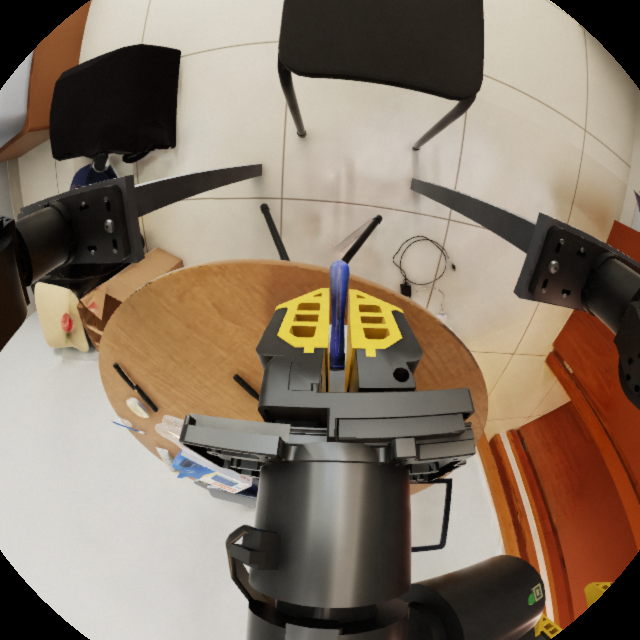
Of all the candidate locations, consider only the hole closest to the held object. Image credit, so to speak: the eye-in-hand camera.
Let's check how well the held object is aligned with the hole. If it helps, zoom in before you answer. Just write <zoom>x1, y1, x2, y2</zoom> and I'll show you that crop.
<zoom>290, 300, 390, 400</zoom>
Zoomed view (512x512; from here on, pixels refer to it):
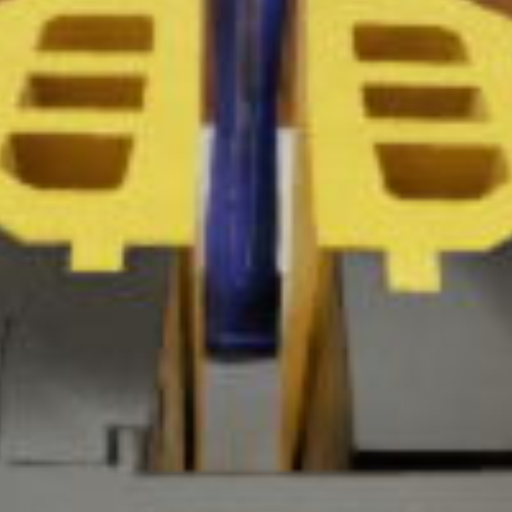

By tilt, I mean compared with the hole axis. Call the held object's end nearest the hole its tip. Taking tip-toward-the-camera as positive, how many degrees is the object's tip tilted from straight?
-2 degrees

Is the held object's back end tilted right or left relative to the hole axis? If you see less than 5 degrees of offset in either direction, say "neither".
neither

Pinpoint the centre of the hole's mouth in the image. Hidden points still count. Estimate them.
[233, 349]

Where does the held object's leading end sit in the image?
[237, 348]

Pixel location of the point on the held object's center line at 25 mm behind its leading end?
[243, 209]

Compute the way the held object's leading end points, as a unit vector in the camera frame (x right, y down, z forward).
[0.01, 0.81, 0.58]

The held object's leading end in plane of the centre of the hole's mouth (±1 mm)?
Yes

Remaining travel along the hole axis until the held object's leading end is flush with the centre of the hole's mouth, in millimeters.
0.1 mm

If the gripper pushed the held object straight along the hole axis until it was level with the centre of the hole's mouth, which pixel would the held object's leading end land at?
[237, 349]

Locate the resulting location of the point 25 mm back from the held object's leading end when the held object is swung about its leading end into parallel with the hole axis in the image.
[244, 205]

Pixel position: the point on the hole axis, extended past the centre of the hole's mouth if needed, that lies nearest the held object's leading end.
[233, 348]
